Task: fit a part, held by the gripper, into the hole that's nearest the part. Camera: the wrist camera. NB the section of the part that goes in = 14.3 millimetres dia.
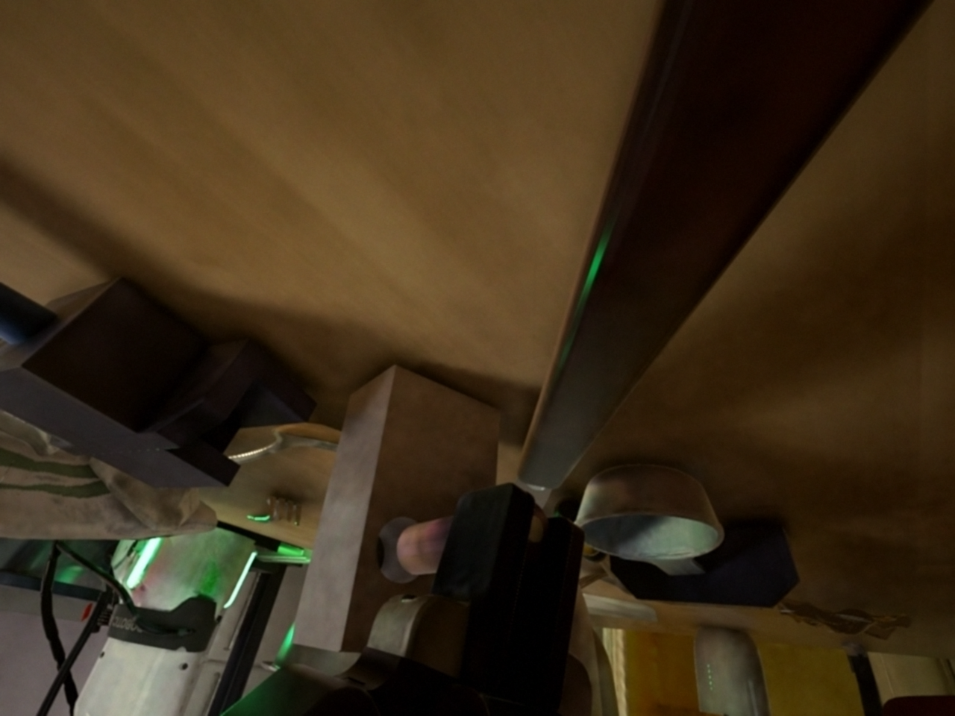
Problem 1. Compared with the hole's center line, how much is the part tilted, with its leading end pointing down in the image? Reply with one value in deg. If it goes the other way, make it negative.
1

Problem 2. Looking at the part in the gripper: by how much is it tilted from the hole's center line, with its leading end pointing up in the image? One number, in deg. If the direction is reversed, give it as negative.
-1

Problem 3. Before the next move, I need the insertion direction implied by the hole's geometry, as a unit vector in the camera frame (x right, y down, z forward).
[-0.64, 0.36, 0.68]

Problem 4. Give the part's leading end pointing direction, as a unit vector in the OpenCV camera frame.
[-0.64, 0.38, 0.67]

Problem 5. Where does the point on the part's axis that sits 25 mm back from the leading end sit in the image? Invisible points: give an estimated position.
[466, 540]

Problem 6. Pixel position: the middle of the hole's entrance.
[403, 549]

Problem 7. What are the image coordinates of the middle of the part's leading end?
[415, 549]

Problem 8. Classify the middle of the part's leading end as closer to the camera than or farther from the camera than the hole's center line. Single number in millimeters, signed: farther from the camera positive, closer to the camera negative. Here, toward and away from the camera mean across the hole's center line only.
-2.2

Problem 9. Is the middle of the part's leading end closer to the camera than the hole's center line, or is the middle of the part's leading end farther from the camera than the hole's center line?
closer

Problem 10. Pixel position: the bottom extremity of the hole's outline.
[405, 583]

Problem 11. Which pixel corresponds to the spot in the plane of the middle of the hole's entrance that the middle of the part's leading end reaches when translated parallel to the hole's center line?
[397, 551]

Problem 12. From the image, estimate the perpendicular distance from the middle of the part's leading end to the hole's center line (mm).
2.3
